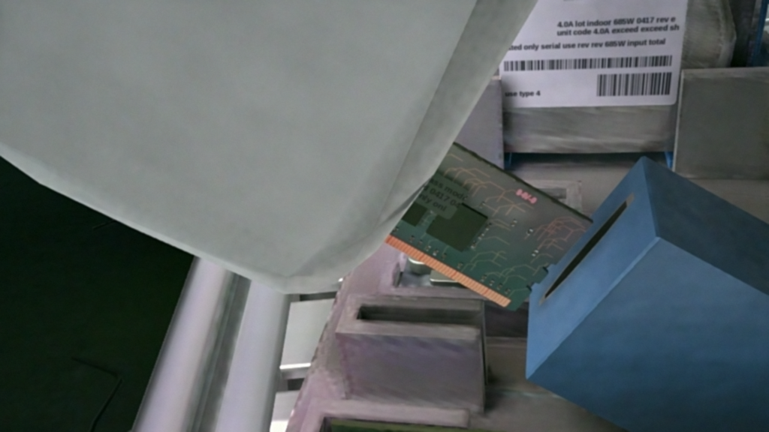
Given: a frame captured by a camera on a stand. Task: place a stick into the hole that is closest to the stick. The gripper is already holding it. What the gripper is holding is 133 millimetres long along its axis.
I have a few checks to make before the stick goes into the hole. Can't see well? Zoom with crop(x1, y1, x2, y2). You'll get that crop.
crop(350, 52, 730, 432)
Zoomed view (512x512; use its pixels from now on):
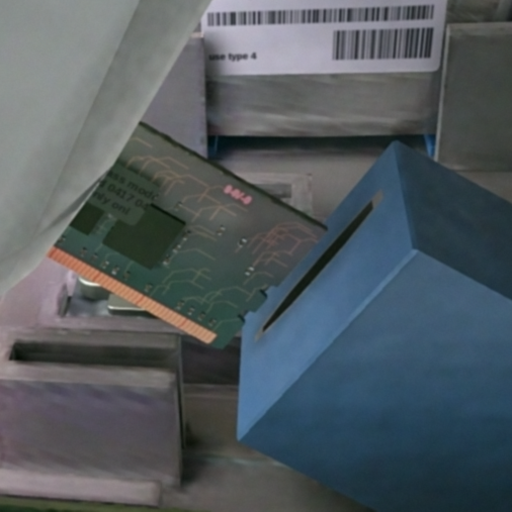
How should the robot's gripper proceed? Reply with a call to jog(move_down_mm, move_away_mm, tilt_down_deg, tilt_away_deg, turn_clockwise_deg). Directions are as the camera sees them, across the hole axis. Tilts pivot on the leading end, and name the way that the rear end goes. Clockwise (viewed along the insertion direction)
jog(-6.4, 1.3, 1, 0, 0)
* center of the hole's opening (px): x=314, y=271
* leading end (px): x=271, y=291
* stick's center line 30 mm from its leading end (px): x=114, y=205
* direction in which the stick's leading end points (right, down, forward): [0.87, 0.48, 0.11]
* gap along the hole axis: 5.2 mm
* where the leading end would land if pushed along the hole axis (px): x=298, y=306
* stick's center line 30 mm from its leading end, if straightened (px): x=112, y=208
